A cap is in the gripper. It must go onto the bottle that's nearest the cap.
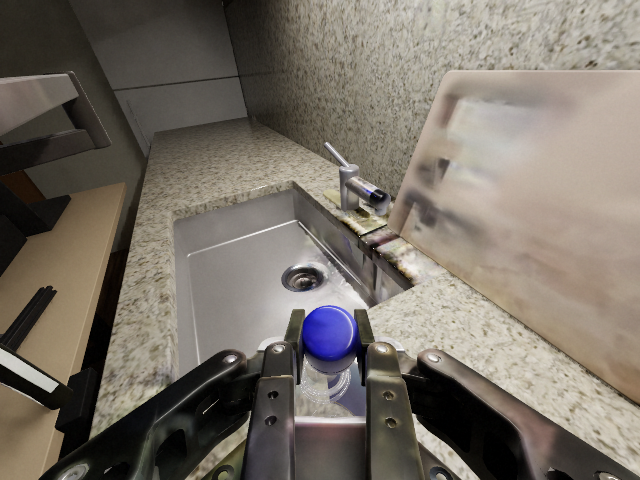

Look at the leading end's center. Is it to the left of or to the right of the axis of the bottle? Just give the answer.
Right
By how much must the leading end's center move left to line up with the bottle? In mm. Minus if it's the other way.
6
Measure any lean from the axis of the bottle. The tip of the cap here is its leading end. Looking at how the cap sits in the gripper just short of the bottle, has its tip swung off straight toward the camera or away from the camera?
Its tip has swung 10° away from the camera.
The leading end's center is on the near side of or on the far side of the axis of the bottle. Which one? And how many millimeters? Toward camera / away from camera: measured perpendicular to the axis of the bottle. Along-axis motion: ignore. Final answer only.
Near side, 2 mm
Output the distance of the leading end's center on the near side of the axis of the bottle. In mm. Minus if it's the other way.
2
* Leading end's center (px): (330, 346)
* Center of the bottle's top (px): (320, 352)
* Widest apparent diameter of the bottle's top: 42 px
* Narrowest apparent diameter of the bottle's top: 39 px
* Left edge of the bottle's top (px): (299, 355)
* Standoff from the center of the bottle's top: 9 mm
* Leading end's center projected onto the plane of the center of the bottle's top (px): (331, 354)
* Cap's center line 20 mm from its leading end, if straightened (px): (328, 325)
